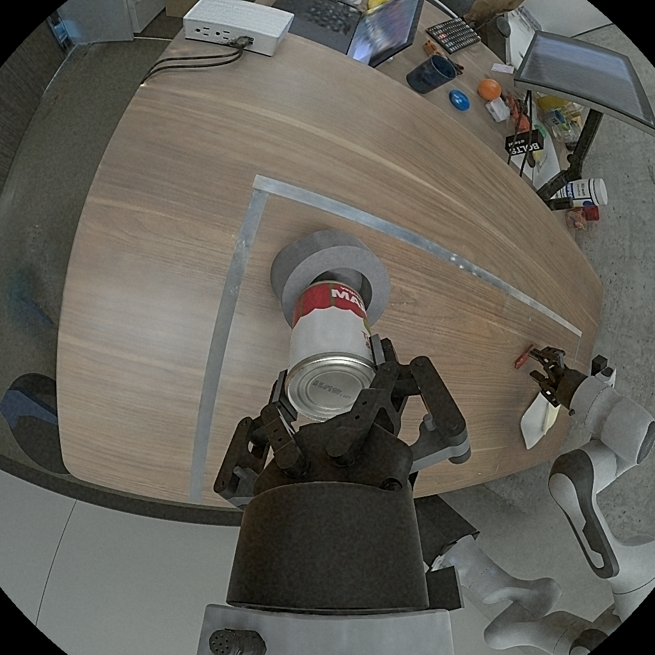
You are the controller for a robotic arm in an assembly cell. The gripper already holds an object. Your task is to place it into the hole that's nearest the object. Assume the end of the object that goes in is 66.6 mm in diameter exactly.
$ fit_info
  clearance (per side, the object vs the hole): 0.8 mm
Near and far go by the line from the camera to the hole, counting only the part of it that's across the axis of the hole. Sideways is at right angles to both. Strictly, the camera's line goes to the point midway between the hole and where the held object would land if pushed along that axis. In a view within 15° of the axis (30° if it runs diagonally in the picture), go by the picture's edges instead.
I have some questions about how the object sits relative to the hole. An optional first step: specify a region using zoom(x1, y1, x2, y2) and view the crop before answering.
zoom(200, 230, 420, 450)
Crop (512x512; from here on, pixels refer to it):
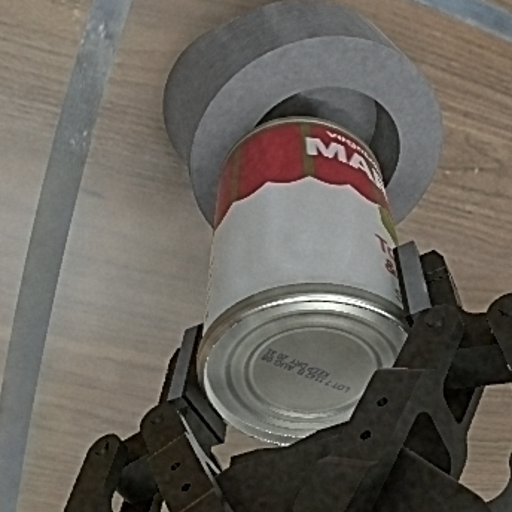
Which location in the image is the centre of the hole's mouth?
(322, 161)
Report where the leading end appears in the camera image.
(300, 189)
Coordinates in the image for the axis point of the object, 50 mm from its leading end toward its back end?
(305, 267)
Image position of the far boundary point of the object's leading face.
(328, 249)
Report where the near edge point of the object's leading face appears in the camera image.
(267, 121)
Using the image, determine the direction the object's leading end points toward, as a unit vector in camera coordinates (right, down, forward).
[-0.03, -0.58, 0.81]
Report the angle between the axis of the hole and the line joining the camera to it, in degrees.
35°
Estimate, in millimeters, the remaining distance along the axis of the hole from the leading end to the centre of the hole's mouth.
7.8 mm
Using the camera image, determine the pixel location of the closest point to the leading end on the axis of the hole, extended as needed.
(327, 171)
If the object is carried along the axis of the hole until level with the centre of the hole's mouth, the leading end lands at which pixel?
(295, 178)
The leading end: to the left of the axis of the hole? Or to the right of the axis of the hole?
left
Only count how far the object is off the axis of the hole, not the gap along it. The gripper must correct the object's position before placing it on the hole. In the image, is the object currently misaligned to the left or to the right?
To the left
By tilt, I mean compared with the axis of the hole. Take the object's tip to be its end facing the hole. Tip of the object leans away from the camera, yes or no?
Yes
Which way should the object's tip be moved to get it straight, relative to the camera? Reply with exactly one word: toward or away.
toward
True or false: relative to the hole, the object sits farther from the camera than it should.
True
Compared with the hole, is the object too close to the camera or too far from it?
Too far
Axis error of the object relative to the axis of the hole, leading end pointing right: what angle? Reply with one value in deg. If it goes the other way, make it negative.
+10
